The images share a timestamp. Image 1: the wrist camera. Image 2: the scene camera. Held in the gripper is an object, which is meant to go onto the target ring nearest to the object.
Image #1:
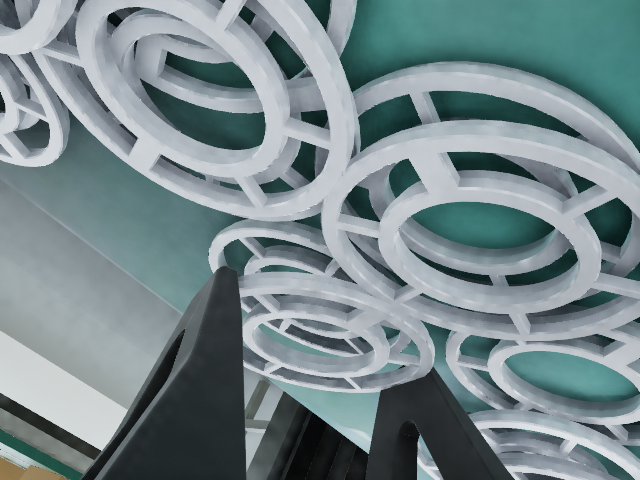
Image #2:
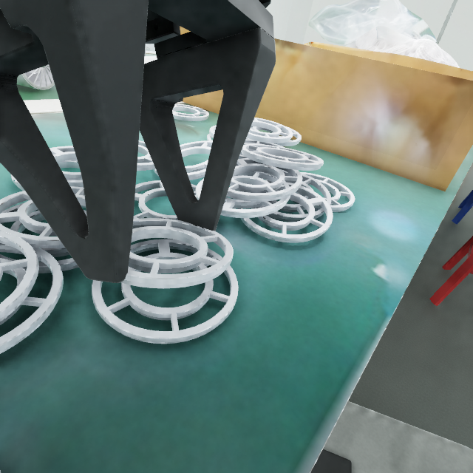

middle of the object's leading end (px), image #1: [317, 330]
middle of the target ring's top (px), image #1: [306, 301]
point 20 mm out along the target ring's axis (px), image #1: [270, 374]
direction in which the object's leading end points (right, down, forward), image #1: [0.17, -0.82, 0.55]
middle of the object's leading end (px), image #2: [162, 253]
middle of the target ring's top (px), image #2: [168, 279]
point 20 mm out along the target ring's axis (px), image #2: [171, 235]
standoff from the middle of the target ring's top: 8 mm
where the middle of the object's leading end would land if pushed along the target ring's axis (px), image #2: [161, 268]
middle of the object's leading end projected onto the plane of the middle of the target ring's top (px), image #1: [329, 302]
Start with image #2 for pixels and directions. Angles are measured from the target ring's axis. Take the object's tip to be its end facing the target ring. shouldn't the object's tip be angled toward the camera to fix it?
no
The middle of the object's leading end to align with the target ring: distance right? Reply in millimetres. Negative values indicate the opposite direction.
3
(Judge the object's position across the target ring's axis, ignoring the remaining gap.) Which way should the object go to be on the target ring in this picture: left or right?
right
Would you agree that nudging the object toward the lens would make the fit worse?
No
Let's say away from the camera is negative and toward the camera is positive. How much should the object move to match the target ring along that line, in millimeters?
+6 mm
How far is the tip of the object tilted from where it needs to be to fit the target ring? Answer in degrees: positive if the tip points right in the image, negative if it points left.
-2°
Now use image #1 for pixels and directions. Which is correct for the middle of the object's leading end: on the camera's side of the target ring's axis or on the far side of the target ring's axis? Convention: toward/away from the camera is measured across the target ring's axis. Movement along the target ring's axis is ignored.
camera's side
